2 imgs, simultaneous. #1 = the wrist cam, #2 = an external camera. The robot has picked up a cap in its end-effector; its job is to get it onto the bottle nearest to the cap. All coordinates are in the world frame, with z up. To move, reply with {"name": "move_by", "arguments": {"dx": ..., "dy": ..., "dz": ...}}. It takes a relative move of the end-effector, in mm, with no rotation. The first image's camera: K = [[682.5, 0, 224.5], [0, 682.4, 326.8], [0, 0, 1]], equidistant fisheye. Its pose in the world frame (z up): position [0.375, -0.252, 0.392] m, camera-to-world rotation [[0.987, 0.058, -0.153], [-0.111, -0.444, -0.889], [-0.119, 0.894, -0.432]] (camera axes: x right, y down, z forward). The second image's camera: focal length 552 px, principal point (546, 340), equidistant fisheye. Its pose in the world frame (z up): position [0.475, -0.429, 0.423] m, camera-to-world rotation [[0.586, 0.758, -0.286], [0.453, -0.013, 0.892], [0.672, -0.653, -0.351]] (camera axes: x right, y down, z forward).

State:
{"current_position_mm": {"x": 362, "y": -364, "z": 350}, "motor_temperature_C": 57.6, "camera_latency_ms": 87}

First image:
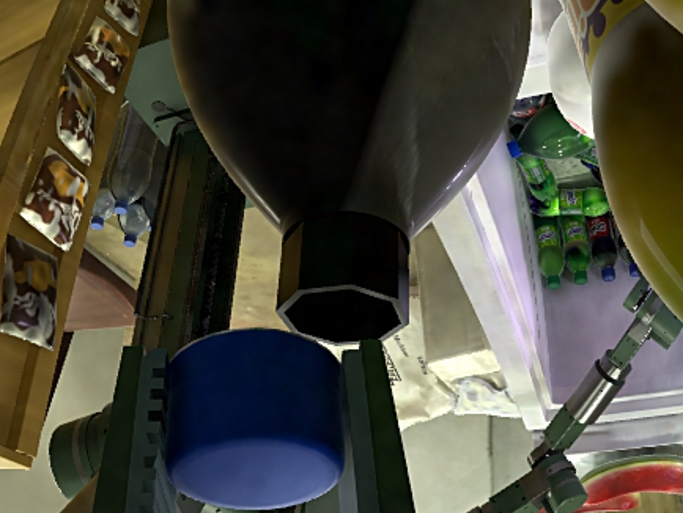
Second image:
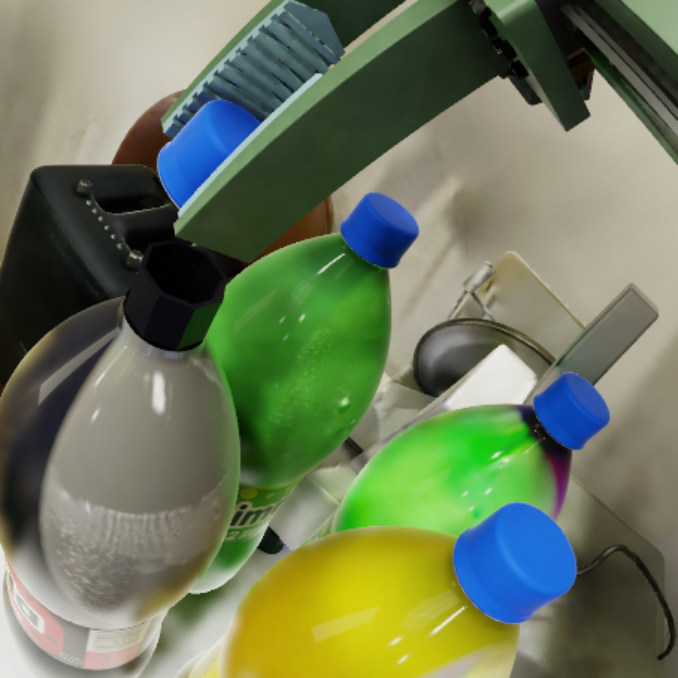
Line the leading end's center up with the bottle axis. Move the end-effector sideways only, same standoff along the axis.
{"name": "move_by", "arguments": {"dx": 15, "dy": -3, "dz": 0}}
